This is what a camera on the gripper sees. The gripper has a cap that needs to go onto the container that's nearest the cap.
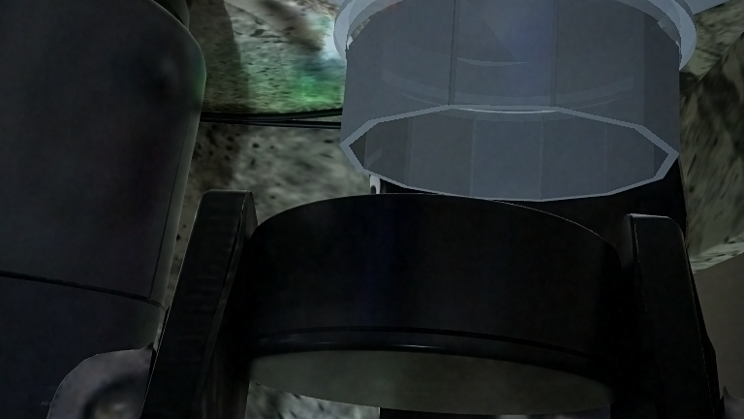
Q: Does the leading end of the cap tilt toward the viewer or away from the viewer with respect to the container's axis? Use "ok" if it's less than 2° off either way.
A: Away

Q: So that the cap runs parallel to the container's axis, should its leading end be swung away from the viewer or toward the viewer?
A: Toward

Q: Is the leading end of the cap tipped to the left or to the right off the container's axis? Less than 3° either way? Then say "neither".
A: neither

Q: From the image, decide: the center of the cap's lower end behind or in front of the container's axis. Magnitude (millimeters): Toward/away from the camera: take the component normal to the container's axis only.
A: 3 mm behind

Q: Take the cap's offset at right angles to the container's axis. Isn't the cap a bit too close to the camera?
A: No
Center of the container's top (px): (504, 162)
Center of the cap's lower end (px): (432, 261)
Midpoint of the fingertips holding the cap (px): (434, 224)
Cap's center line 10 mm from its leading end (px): (428, 326)
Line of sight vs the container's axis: 73°
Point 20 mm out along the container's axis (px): (497, 294)
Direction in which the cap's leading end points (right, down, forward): [0.08, -0.93, 0.35]
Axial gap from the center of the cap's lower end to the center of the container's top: 15 mm
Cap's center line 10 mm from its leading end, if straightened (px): (428, 327)
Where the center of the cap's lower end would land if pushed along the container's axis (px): (438, 163)
